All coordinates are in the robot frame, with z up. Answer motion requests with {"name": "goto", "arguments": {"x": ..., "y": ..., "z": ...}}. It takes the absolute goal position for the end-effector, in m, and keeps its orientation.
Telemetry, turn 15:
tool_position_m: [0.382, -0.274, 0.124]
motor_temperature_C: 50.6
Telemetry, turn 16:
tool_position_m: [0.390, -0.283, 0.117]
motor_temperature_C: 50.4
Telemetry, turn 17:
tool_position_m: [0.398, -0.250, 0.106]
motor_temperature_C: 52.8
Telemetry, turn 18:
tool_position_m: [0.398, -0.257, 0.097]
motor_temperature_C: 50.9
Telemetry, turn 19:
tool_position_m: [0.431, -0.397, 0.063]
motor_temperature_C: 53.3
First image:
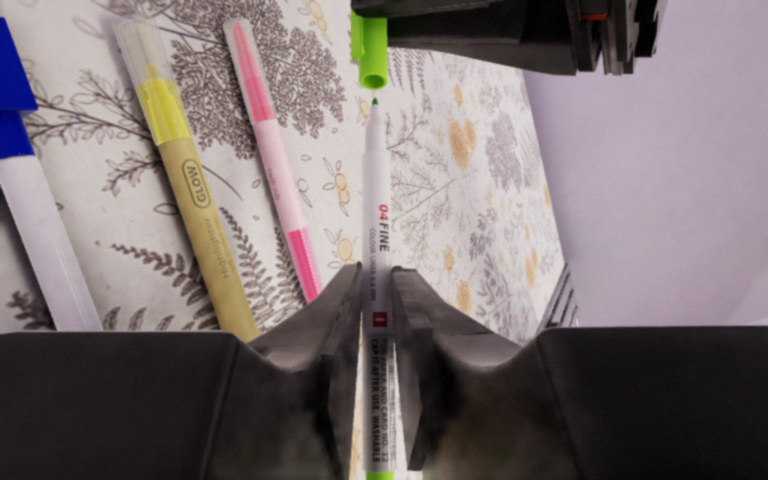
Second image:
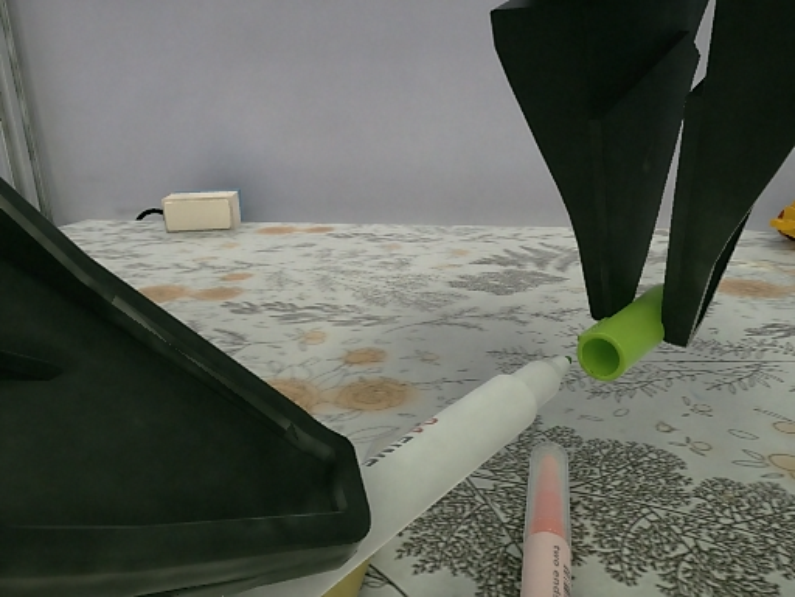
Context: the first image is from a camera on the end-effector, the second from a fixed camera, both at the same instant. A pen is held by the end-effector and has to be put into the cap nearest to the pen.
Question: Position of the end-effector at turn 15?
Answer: [0.382, -0.274, 0.124]
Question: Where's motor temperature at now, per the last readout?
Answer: 53.3 C
